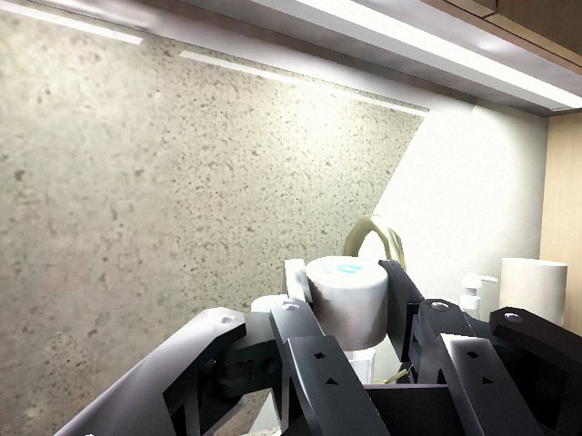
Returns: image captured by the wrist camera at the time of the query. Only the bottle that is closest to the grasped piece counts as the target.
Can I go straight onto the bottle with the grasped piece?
Not yet. Tilt the grasped piece's back end 15° to the far side, pivoting on its lower end. Then push it straight on.

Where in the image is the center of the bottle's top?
(339,349)

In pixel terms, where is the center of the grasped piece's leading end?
(342,327)

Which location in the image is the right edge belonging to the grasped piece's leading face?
(387,331)

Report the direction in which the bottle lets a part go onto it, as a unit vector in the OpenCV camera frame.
[-0.06, 1.00, 0.01]

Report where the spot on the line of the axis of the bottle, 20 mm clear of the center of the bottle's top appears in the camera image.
(343,296)

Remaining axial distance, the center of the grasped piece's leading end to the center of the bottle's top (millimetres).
9 mm

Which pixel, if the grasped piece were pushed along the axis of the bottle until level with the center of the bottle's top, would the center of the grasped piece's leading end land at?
(340,349)

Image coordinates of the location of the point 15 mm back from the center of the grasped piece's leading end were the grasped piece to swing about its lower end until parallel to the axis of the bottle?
(344,287)
